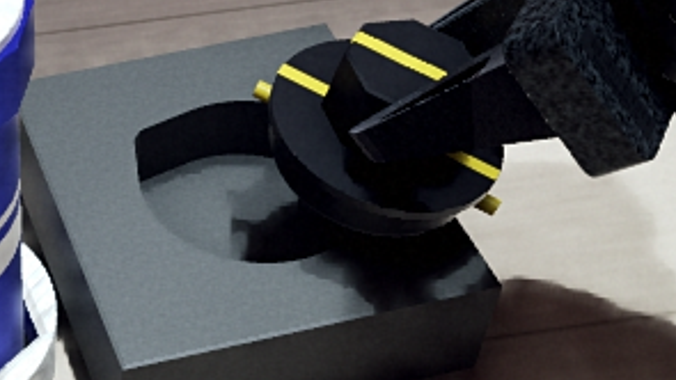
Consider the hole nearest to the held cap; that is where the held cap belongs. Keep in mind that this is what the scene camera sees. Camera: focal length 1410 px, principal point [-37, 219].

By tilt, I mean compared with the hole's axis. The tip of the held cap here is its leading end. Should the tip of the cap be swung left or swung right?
It should be swung right.

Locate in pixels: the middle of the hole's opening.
[254, 177]

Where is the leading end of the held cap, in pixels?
[366, 161]

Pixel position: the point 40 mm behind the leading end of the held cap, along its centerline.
[409, 77]

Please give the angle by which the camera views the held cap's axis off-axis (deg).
47 deg

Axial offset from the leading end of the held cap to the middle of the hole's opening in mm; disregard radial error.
12.0 mm

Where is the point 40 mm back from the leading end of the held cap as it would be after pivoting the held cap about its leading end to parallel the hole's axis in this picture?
[387, 71]
